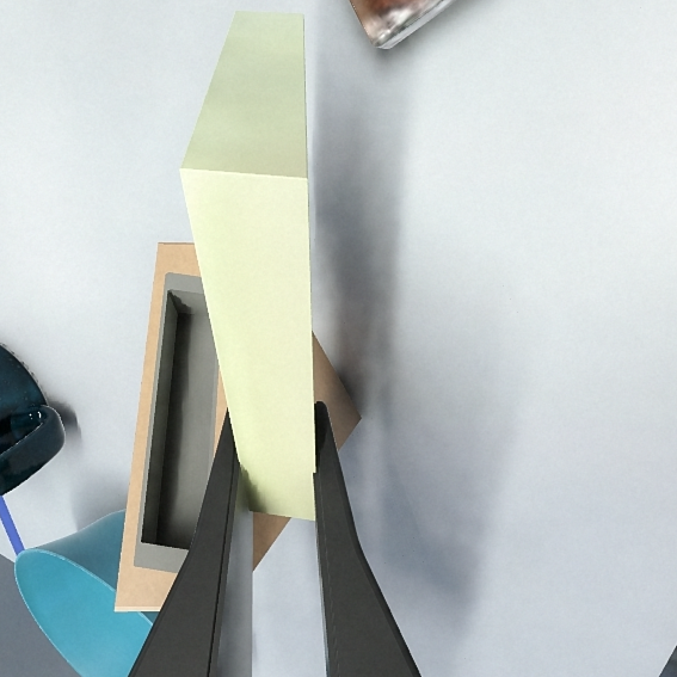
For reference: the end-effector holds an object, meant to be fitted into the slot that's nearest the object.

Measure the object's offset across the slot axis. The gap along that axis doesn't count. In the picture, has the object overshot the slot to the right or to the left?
It has overshot to the right.

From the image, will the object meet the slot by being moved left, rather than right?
Yes

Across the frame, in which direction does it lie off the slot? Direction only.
right

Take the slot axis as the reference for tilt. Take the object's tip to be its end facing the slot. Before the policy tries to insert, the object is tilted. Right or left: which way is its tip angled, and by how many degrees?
Left, 7.0 degrees

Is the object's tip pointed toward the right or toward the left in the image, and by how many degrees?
Toward the left, 7.0°

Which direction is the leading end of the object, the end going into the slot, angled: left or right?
left

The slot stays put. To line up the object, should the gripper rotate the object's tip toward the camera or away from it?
Rotate the tip 23.2° away from the camera.
